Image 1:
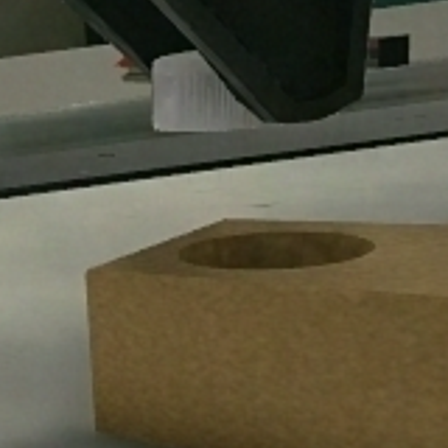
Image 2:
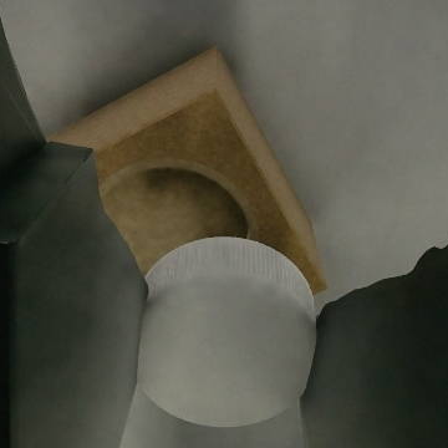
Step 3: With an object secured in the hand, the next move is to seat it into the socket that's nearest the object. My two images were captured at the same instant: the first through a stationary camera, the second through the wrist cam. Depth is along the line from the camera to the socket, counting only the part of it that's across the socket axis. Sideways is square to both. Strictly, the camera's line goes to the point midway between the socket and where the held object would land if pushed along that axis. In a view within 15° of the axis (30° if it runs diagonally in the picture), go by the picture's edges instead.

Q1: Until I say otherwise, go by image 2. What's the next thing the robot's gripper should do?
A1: Shift the object 10.0 mm left and 1.3 mm toward the camera. Then guide it straight in.
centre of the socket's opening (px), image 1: (272, 249)
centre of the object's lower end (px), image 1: (243, 119)
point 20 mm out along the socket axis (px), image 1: (270, 122)
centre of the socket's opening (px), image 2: (170, 241)
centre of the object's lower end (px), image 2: (225, 314)
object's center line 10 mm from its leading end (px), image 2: (224, 354)
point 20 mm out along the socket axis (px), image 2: (161, 303)
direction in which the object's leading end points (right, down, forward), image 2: [0.00, -0.50, 0.87]
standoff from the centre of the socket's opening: 20.1 mm
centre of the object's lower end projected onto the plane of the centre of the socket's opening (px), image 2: (224, 250)
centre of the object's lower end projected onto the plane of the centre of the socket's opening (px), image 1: (245, 239)
